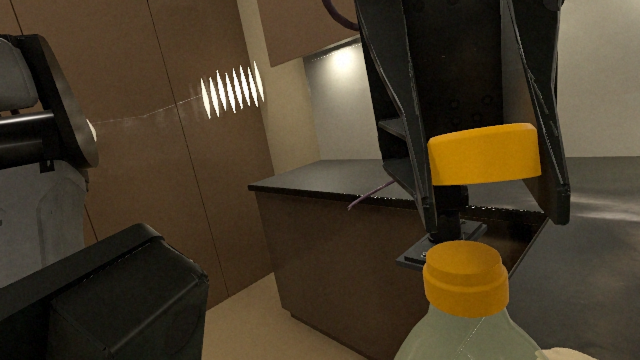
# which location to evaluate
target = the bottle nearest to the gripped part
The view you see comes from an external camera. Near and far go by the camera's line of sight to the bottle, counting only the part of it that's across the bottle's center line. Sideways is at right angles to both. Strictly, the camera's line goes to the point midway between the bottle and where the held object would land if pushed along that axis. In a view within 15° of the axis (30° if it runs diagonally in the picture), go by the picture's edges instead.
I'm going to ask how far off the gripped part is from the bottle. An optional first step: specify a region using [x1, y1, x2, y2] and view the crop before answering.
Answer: [340, 60, 640, 360]
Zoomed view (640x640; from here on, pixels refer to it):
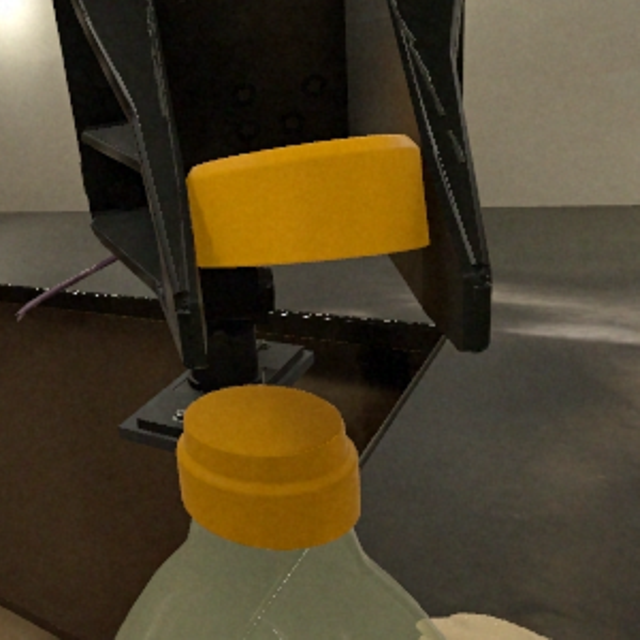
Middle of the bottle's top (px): (259, 416)
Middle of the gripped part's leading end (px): (304, 255)
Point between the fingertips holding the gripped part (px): (325, 271)
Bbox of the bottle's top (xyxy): [182, 383, 344, 455]
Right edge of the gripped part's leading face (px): (428, 243)
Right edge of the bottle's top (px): (343, 417)
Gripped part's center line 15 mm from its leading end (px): (293, 160)
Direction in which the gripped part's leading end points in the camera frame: [0.12, 0.99, 0.01]
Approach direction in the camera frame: [0.18, 0.96, 0.22]
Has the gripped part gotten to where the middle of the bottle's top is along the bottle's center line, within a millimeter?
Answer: No
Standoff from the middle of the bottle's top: 3.31 cm
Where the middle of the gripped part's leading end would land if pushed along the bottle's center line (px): (317, 444)
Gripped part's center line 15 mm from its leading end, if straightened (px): (297, 160)
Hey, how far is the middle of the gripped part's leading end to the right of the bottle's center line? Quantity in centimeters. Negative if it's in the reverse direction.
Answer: 0.89
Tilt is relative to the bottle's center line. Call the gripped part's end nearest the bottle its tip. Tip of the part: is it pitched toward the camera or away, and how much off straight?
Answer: Toward, 13°
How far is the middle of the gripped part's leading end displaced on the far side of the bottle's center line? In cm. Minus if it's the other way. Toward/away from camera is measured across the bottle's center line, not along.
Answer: -0.94
